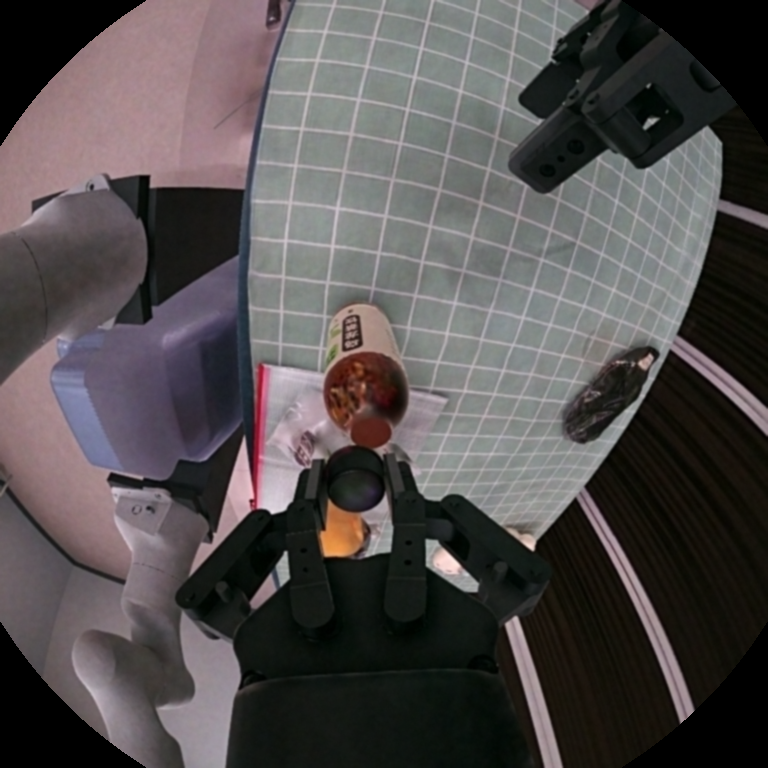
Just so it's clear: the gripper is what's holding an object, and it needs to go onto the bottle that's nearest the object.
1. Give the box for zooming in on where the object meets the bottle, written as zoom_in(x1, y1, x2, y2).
zoom_in(320, 410, 460, 550)
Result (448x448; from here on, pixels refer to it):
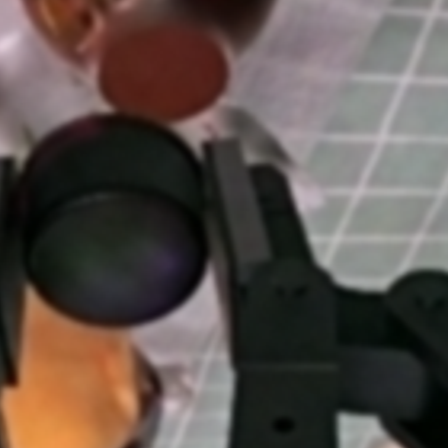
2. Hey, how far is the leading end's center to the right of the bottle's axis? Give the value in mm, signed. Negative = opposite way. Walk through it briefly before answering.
Leading end at (111, 191), bottle at (163, 77)
Gap along the axis ≈ 27.2 mm
Pushed straight on, it lands at (105, 88)
Its miss has a component of 58.5 px to the left
Scale that way ≈ 5.07 px/mm
Offset = 58.5 / 5.07 = 11.5 mm
=> -11.5
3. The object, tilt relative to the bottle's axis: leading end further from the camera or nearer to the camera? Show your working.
If it were straight, the object would be seen about 49° from end-on
It's seen about 35° from end-on
Its tail end leans 49 - 35 = 14° nearer to the camera, so its leading end points further from the camera
=> further
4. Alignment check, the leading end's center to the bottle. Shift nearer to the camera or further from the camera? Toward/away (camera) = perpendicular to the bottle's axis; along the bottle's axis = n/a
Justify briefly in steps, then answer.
Leading end at (111, 191), bottle at (163, 77)
Gap along the axis ≈ 27.2 mm
Pushed straight on, it lands at (105, 88)
Its miss has a component of 5.8 px further from the camera
Scale that way ≈ 3.71 px/mm
Offset = 5.8 / 3.71 = 1.6 mm
=> nearer
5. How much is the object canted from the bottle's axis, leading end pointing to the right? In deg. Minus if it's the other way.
-1
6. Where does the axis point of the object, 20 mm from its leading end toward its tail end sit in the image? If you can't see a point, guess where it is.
(116, 262)
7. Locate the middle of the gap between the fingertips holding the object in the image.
(113, 210)
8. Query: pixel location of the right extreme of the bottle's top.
(230, 71)
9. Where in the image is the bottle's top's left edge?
(96, 83)
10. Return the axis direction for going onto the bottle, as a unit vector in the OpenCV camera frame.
[-0.11, -0.55, 0.83]
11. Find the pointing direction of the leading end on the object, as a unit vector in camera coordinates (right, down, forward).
[-0.12, -0.33, 0.93]
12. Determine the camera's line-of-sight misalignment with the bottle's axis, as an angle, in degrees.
43 degrees
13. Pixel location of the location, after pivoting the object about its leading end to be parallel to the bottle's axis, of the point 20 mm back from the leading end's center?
(117, 281)
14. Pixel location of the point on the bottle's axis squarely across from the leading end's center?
(176, 180)
